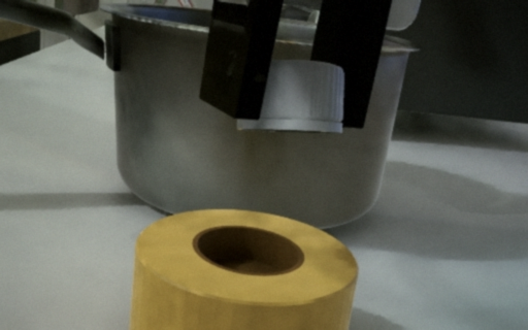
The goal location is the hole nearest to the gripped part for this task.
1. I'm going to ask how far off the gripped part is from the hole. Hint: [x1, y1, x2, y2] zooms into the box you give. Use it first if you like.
[120, 20, 430, 330]
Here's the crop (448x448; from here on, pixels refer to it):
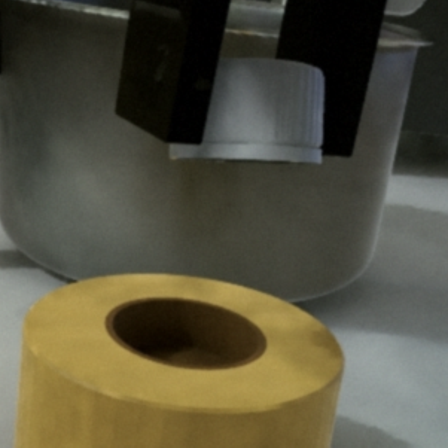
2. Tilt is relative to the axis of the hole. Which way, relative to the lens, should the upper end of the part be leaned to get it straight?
Toward the lens
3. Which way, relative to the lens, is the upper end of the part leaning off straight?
Away from the lens
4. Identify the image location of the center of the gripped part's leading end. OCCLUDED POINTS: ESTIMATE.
[244, 160]
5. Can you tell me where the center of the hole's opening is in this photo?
[185, 330]
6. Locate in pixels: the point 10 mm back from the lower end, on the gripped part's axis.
[246, 105]
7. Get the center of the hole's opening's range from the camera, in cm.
17.9 cm
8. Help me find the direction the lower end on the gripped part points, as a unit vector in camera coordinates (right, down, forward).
[-0.04, 1.00, 0.03]
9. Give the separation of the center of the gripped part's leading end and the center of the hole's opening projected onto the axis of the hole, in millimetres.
35
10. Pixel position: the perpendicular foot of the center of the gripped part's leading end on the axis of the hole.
[208, 154]
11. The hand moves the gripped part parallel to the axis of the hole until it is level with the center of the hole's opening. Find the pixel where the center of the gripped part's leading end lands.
[219, 337]
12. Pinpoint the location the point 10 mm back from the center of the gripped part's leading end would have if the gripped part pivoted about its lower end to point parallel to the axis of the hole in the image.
[251, 106]
